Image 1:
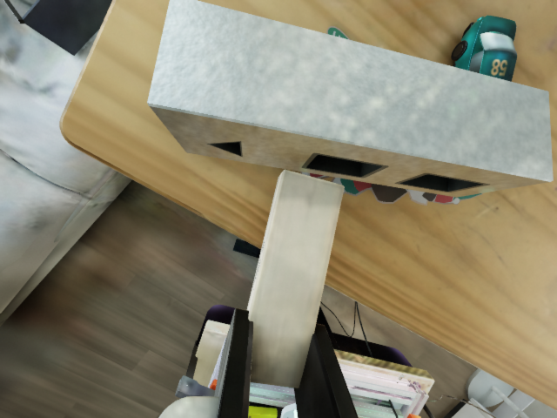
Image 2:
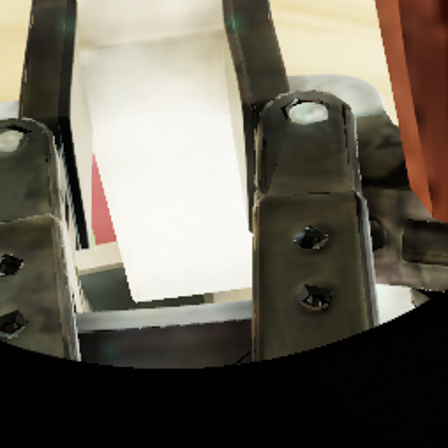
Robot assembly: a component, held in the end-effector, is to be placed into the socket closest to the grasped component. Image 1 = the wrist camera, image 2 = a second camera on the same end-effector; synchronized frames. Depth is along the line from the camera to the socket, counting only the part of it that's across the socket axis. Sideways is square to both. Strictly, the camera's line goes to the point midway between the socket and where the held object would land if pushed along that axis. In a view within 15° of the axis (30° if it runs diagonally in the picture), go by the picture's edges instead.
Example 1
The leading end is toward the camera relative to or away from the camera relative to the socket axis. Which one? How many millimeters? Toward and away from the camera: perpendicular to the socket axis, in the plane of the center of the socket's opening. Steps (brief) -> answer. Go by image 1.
Image 1: leading end at (309, 180), socket at (341, 167)
Image 2: leading end at (192, 265), socket at (138, 298)
Let g be the gap along the axis, d the offset away from image 1's camera, and s the offset to the right in image 1
s ≈ -12.3 mm
In image 1 it looks 5.6 mm out along the axis: 0.94 g + 0.34 d + 0.02 s = 5.6
In image 2 it looks 0.8 mm out along the axis: 0.48 g + 0.88 d - 0.02 s = 0.8
Solving: g = 7.5 mm, d = -3.4 mm
=> 3.4 mm toward

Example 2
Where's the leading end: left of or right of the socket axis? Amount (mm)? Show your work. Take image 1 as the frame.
Leading end at (309, 180), socket at (341, 167)
Gap along the axis ≈ 7.7 mm
Pushed straight in, it lands at (311, 162)
Its miss has a component of 30.4 px left
Scale that way ≈ 2.46 px/mm
Offset = 30.4 / 2.46 = 12.4 mm
=> 12.4 mm left

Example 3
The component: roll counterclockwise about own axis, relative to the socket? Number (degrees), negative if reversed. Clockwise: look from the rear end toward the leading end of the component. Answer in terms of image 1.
-1

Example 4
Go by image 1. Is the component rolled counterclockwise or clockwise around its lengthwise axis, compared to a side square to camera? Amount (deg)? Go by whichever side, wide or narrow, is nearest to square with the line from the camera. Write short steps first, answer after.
Across its leading end, its midline runs from (280, 172) to (337, 188)
Square to the camera, that would run from (280, 174) to (340, 186)
So it's rolled about 15° clockwise
=> 15° clockwise

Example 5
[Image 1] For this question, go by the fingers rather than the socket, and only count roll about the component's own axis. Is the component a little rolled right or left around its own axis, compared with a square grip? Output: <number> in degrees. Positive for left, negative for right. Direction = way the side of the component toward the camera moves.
+2

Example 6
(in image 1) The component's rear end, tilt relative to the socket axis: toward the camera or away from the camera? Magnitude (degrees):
1° away
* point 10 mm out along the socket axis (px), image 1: (339, 190)
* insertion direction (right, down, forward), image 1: [0.12, -0.98, 0.13]
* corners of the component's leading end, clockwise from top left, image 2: (128, 244), (249, 228), (258, 287), (133, 304)
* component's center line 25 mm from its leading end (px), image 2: (180, 195)
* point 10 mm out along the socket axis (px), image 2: (127, 276)
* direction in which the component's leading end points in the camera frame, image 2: [0.09, 0.54, 0.84]
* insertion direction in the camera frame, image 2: [0.19, 0.47, 0.86]
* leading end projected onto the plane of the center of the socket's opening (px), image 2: (199, 282)
